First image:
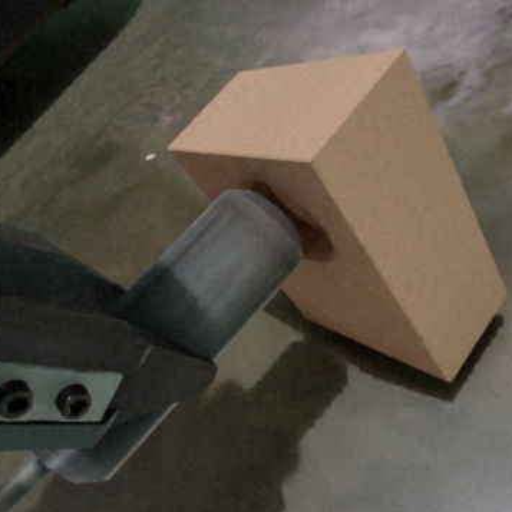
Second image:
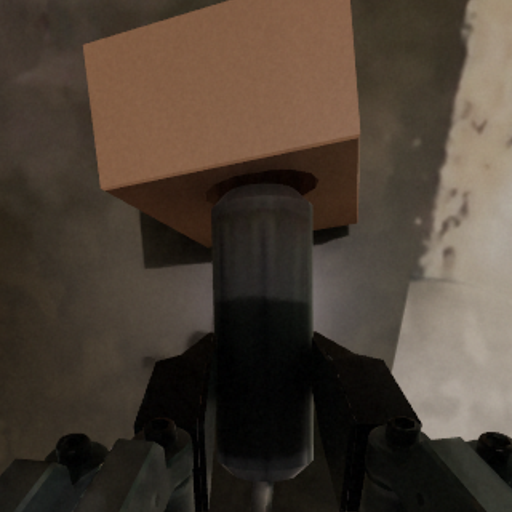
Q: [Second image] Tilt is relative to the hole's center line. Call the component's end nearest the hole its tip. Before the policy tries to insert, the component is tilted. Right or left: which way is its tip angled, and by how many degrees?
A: Right, 6 degrees
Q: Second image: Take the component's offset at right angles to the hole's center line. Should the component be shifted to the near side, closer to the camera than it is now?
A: No
